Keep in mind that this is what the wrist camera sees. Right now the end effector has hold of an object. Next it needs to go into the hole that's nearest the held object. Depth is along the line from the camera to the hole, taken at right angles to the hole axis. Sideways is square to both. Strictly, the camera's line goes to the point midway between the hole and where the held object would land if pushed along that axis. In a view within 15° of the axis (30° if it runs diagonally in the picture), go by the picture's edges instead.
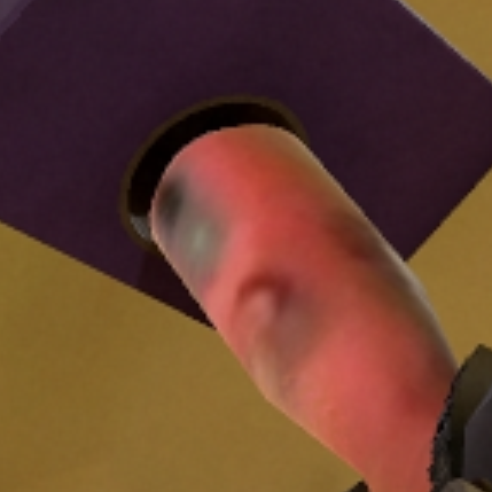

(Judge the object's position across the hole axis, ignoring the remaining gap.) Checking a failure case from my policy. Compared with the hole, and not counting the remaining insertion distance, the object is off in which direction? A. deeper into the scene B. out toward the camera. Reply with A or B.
B
